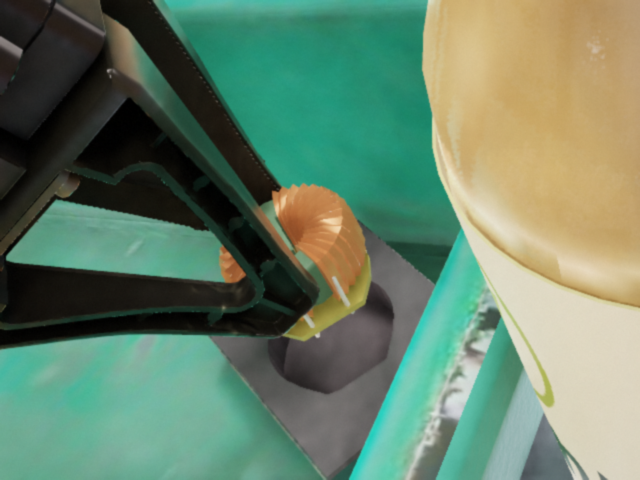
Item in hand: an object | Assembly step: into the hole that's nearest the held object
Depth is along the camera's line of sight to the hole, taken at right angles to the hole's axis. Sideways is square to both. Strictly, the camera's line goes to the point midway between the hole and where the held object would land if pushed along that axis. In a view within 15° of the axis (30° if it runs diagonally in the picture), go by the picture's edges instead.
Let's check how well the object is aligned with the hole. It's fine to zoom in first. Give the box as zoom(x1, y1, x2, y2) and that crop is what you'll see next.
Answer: zoom(180, 160, 490, 470)
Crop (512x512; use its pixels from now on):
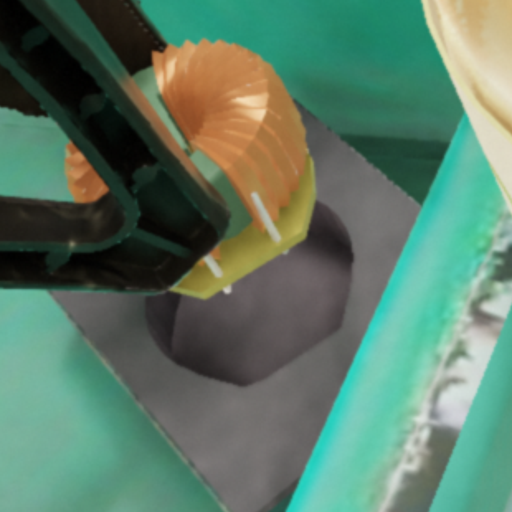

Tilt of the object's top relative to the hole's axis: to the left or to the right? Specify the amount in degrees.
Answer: 0°

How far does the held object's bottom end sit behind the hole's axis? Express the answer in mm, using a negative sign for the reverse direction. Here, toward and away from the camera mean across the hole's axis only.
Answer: -1.1

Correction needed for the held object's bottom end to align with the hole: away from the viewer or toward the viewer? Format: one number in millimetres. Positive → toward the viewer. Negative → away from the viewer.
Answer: -1.1

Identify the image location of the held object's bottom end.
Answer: (210, 193)

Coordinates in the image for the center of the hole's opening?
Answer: (247, 279)

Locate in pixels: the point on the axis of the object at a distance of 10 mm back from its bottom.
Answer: (180, 145)

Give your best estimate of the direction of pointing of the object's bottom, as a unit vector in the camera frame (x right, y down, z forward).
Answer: [0.38, 0.64, 0.66]

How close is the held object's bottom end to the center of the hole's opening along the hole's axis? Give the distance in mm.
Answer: 18.5 mm

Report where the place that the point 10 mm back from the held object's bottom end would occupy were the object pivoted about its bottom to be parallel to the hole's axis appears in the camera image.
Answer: (181, 145)
